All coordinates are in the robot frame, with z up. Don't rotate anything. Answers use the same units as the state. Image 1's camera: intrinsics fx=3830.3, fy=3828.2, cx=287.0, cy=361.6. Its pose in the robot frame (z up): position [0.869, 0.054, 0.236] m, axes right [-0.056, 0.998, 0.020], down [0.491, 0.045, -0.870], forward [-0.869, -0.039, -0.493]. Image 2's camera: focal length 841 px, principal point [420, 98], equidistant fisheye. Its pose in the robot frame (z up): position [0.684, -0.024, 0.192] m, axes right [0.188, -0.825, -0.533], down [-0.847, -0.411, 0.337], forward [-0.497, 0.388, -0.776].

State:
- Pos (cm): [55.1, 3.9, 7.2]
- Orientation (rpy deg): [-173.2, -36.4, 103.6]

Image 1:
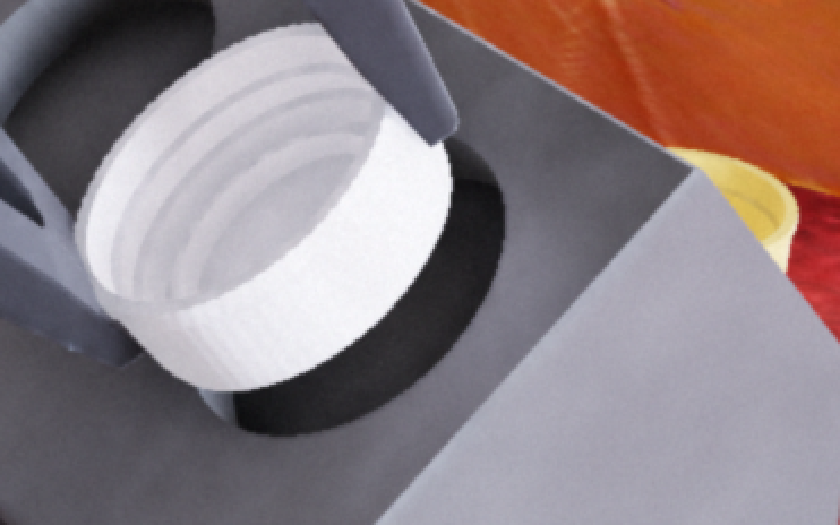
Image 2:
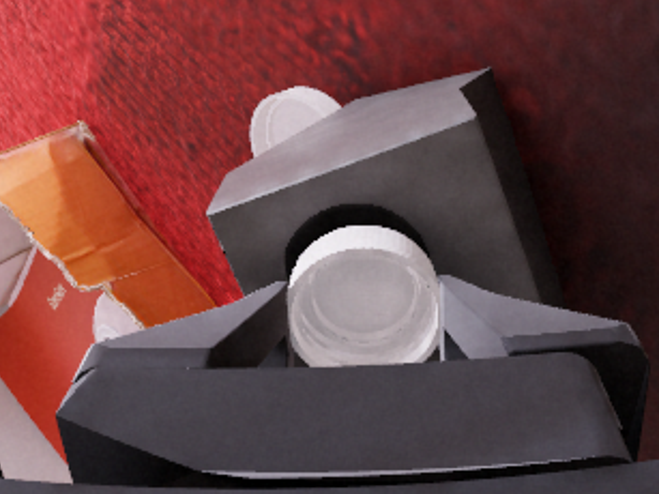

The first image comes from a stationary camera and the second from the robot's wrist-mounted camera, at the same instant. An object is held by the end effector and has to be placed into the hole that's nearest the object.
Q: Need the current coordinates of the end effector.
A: [55.1, 3.9, 7.2]
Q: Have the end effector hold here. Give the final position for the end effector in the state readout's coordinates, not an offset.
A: [55.1, 3.9, 7.2]
